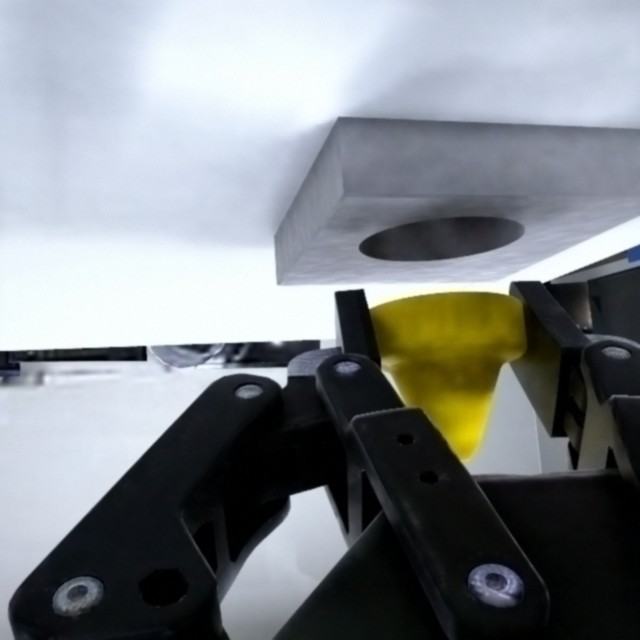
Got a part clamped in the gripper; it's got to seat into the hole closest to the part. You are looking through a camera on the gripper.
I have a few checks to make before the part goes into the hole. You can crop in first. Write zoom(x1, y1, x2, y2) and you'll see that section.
zoom(250, 100, 580, 430)
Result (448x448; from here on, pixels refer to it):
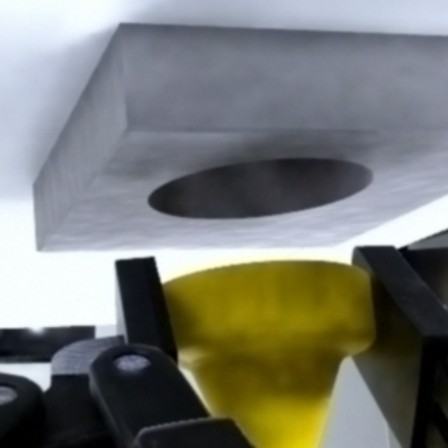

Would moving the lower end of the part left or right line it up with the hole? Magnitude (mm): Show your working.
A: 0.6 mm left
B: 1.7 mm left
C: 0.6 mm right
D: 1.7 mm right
Leading end at (257, 288), hole at (258, 192)
Gap along the axis ≈ 17.4 mm
Pushed straight in, it lands at (249, 193)
Its miss has a component of 9.4 px left
Scale that way ≈ 5.64 px/mm
Offset = 9.4 / 5.64 = 1.7 mm
So: D

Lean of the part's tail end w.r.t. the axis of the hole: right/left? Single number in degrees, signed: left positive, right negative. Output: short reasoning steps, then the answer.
Leading end at (257, 288)
20 mm back along its center line: (268, 400)
If it were straight, that would be at (268, 401)
The difference has a component of 0.0 px right
At about 5.86 px/mm, that's 0.0 / 5.86 = 0.0 mm
Its tail end leans asin(0.0 / 20) = 0° that way
So: 0

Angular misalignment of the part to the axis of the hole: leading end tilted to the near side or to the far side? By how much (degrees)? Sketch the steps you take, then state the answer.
If it were straight, the part would be seen about 82° from end-on
It's seen about 77° from end-on
Its tail end leans 82 - 77 = 5° to the near side, so its leading end points to the far side
So: Far side, 5 degrees
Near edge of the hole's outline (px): (256, 160)
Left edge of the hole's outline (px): (148, 204)
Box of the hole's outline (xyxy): [147, 158, 373, 219]
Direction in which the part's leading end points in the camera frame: [-0.05, -0.97, 0.23]
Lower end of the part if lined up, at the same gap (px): (267, 287)
